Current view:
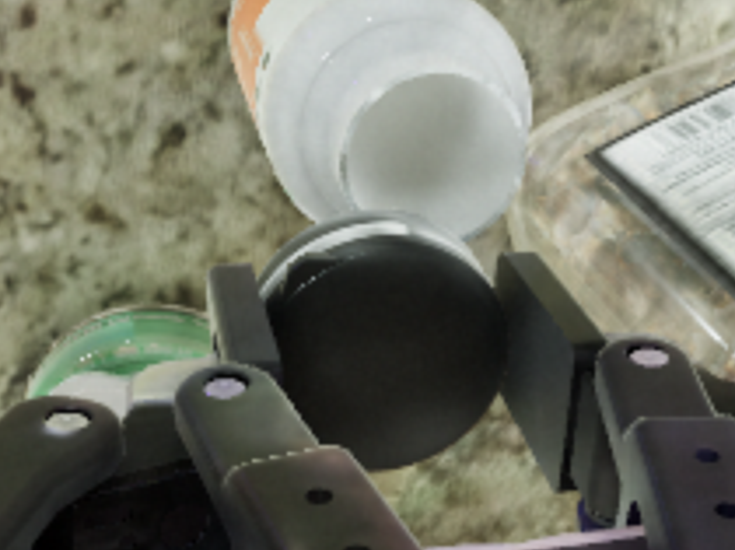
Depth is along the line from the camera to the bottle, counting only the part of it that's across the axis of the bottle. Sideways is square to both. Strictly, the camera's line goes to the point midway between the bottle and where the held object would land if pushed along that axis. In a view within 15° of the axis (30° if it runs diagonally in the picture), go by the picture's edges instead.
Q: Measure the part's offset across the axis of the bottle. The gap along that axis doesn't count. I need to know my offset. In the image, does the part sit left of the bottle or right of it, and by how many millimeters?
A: Left of it, 22.5 mm
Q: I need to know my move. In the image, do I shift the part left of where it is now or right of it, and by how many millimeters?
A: Right of it, 22.5 mm
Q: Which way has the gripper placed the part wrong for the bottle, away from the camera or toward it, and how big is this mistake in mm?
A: Away from the camera, 14.2 mm.
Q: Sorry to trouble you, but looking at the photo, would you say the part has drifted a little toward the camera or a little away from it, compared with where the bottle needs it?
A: away
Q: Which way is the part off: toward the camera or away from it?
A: Away from the camera, 14.2 mm.
